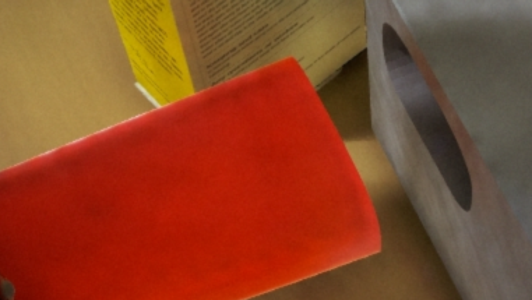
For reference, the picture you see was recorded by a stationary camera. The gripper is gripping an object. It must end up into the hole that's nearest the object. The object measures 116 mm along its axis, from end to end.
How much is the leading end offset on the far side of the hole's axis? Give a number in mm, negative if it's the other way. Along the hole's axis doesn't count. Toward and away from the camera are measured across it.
-10.3
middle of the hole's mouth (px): (425, 114)
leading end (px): (335, 151)
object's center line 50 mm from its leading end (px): (86, 249)
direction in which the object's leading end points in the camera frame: [0.92, -0.37, 0.15]
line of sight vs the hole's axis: 76°
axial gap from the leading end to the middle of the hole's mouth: 21.4 mm
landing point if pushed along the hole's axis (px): (438, 111)
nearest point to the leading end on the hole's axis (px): (327, 152)
